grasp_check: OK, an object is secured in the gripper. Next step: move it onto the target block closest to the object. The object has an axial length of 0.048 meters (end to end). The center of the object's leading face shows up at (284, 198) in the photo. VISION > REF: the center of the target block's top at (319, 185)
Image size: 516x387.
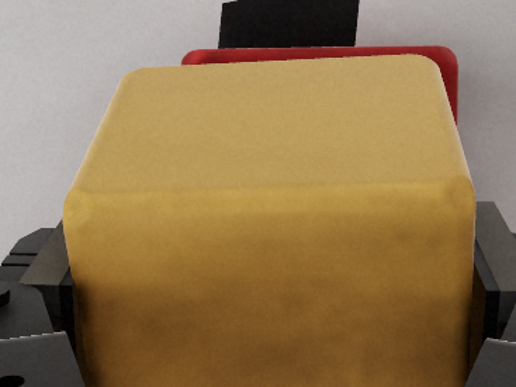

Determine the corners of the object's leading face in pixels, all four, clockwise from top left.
(122, 65), (436, 49), (430, 318), (156, 324)

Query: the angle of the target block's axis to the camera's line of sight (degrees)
3 degrees

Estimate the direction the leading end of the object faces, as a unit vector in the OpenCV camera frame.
[0.08, -0.49, 0.87]

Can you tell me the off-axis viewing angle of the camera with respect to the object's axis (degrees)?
26 degrees

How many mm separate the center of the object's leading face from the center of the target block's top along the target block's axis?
Can't tell exactly from nearly end-on: roughly 5 to 24 mm. A side view would settle it.

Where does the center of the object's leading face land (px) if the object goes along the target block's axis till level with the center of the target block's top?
(283, 195)

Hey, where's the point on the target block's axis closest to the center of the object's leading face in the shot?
(323, 187)

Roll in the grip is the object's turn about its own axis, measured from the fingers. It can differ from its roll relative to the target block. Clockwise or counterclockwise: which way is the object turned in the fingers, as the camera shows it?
counterclockwise

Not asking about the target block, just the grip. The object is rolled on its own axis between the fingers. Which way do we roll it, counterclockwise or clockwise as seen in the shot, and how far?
Clockwise, 3°

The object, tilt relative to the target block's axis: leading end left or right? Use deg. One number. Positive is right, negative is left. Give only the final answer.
2

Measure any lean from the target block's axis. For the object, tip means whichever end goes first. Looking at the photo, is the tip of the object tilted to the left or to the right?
To the right.

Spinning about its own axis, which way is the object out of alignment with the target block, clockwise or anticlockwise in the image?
It's out anticlockwise.

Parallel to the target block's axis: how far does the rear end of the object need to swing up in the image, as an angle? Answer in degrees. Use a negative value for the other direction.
24

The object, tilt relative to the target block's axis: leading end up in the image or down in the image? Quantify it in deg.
up, 24 degrees

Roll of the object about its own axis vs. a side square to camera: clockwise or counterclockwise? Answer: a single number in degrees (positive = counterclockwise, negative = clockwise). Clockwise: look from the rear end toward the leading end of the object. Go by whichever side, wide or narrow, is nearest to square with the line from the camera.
6

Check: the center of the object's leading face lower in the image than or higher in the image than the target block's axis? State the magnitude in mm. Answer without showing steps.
lower, 1.8 mm

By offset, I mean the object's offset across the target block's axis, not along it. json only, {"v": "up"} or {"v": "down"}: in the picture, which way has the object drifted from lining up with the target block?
{"v": "down"}

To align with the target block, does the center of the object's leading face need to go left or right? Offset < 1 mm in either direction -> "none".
right

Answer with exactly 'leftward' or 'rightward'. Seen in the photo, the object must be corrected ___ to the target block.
rightward
